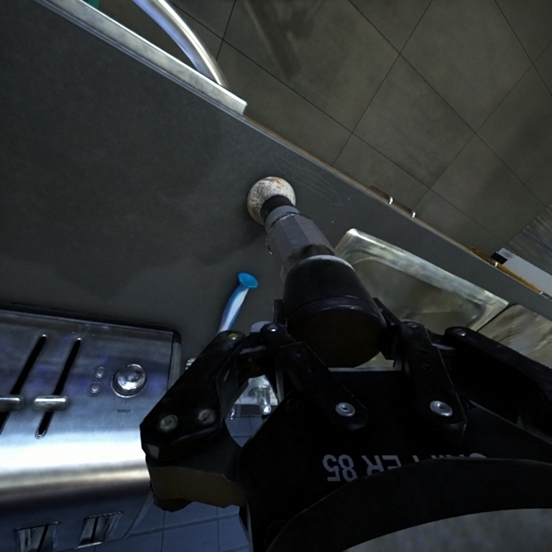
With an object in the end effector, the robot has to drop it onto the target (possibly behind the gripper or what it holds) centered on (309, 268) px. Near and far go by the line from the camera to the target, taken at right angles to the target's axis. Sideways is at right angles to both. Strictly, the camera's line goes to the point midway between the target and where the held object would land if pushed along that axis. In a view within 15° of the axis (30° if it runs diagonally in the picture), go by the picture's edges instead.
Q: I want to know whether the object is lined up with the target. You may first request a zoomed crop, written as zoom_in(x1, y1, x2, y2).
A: zoom_in(220, 170, 450, 400)
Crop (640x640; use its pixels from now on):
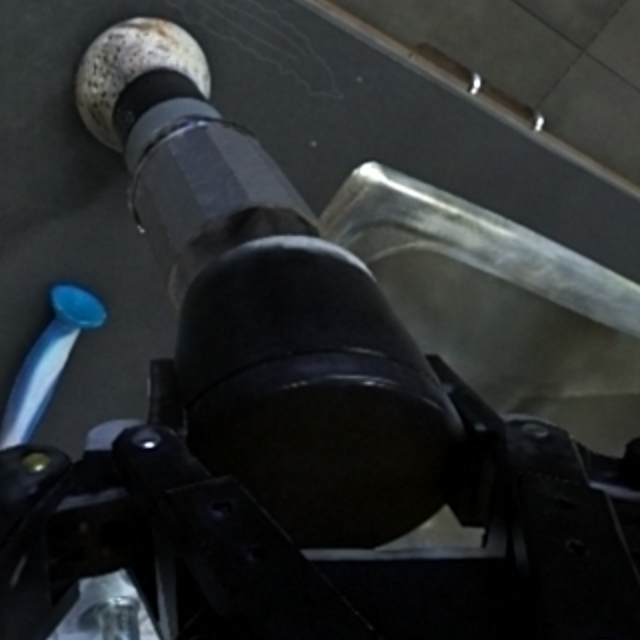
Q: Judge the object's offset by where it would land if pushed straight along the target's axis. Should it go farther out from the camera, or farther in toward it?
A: Farther out from the camera, 9 mm.
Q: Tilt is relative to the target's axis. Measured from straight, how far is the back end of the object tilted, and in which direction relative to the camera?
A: 6°, toward the camera
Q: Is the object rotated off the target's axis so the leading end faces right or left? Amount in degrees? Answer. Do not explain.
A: right, 11°
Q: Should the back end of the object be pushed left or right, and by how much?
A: Right, 11°
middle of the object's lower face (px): (277, 315)
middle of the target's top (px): (249, 273)
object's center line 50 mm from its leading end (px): (312, 479)
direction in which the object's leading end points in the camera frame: [0.00, -0.63, 0.78]
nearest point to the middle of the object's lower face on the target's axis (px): (285, 338)
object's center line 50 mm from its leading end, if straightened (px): (367, 474)
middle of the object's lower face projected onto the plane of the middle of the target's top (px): (241, 251)
